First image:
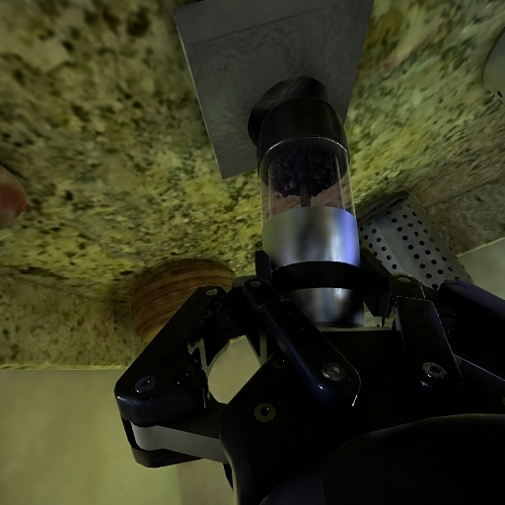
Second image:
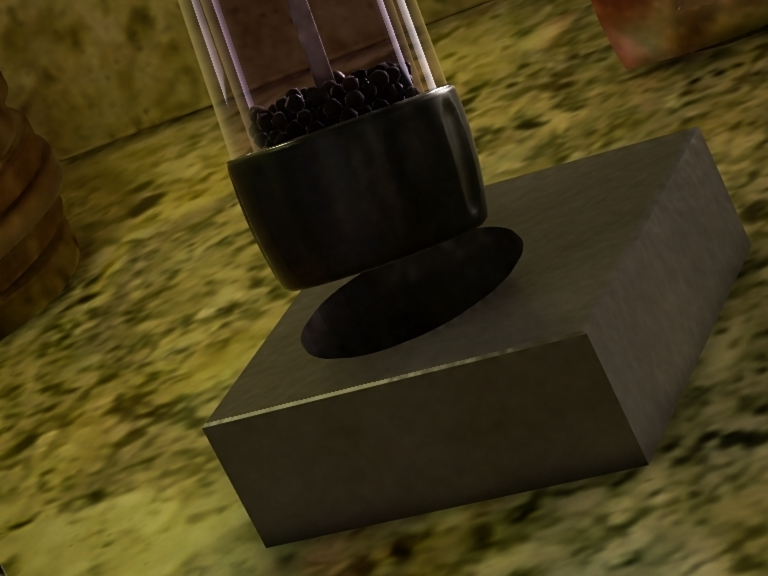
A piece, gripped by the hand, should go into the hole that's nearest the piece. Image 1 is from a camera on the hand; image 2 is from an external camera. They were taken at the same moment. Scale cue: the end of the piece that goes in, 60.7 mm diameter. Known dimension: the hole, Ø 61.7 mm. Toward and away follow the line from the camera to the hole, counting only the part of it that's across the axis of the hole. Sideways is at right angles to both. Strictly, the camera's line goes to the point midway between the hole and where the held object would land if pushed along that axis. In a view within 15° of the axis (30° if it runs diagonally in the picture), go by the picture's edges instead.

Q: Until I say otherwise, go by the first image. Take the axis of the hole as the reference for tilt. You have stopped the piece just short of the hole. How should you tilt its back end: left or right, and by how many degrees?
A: Right, 17°
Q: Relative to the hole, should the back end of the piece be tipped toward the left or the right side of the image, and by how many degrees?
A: Toward the right side, 17 degrees
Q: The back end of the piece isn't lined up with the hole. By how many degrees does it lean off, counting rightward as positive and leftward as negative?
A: -17°
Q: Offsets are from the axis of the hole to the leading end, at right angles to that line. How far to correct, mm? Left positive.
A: 3.3 mm
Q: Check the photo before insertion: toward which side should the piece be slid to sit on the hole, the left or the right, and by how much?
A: The left, 3.3 mm
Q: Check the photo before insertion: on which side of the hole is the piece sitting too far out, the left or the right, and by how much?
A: The right, 3.3 mm
